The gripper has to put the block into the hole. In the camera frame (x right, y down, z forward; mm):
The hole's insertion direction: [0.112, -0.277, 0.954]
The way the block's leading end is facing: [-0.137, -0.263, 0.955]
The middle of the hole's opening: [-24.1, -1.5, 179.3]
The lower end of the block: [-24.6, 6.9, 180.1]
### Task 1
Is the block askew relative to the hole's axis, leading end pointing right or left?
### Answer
Left

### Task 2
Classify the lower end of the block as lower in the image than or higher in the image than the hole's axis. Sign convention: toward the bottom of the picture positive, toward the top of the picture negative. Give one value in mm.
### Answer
8.3

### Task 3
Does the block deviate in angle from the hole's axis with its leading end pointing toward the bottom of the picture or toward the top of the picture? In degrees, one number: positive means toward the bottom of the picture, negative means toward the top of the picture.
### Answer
1
